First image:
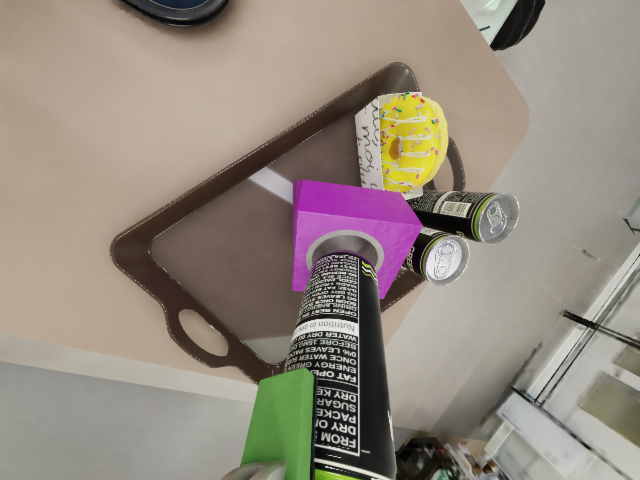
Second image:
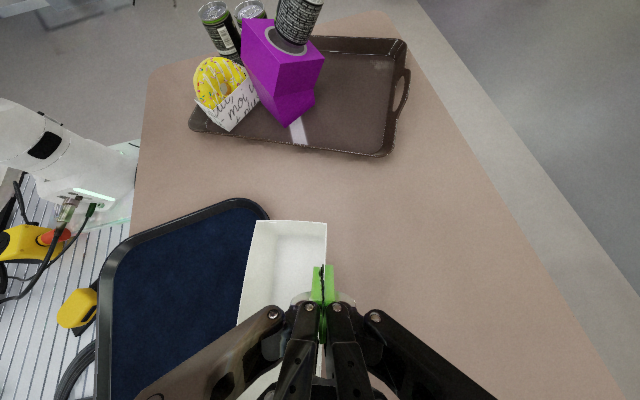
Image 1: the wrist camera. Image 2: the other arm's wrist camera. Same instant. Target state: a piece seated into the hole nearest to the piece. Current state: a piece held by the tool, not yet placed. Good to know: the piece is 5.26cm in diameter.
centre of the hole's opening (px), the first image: (344, 261)
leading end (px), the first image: (343, 268)
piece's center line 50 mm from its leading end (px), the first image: (338, 324)
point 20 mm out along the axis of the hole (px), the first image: (346, 279)
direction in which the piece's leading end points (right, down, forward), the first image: [0.15, -0.60, 0.79]
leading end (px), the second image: (289, 36)
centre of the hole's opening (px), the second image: (286, 40)
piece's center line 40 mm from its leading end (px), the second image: (299, 6)
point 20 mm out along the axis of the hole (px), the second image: (290, 25)
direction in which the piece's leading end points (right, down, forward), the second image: [-0.45, 0.30, 0.84]
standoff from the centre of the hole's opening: 5.8 mm
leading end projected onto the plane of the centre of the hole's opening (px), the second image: (288, 41)
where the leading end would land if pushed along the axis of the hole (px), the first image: (342, 263)
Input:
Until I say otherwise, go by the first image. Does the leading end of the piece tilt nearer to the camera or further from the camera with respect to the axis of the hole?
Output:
further
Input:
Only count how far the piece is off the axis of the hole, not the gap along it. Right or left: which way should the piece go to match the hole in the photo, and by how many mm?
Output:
Right, 1.6 mm
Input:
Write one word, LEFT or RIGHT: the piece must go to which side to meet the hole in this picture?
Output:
RIGHT
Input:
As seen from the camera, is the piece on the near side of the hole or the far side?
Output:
far
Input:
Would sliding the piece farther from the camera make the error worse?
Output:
Yes
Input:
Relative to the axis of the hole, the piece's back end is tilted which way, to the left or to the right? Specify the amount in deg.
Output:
left, 7°
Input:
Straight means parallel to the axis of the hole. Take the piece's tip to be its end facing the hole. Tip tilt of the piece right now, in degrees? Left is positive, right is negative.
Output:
-7°
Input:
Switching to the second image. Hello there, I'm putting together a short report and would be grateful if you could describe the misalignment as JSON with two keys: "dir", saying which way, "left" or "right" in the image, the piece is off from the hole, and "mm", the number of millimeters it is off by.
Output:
{"dir": "right", "mm": 3.0}
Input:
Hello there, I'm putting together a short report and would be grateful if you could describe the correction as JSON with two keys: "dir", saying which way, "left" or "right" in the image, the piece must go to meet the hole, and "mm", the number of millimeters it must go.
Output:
{"dir": "left", "mm": 3.0}
